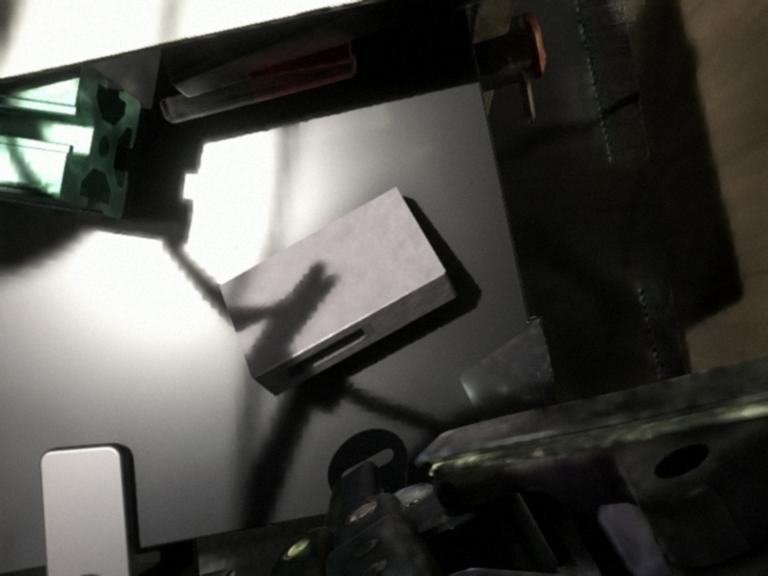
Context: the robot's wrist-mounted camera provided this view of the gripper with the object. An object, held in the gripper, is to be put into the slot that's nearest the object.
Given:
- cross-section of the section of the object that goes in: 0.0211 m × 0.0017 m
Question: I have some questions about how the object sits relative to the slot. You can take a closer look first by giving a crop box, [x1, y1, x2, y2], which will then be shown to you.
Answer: [180, 270, 440, 530]
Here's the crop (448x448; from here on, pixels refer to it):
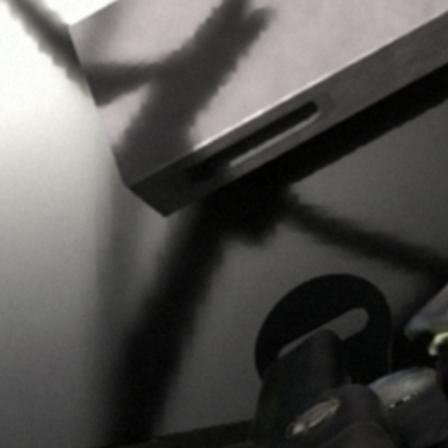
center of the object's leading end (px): (302, 284)
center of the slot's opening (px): (252, 144)
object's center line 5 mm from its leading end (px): (312, 309)
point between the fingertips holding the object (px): (331, 407)
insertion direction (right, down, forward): [-0.39, -0.75, 0.54]
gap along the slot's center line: 33 mm
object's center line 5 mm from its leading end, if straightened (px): (314, 313)
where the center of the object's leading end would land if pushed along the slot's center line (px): (228, 111)

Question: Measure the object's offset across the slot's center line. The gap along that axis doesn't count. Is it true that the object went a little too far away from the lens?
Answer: No

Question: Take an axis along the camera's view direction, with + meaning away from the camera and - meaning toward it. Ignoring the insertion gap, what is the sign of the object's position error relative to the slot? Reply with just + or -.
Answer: -

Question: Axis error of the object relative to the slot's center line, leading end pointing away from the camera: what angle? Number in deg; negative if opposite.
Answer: 15

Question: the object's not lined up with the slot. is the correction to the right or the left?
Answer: to the right

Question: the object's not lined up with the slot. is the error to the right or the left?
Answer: to the left

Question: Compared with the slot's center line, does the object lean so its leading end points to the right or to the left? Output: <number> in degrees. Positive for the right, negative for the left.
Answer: 1
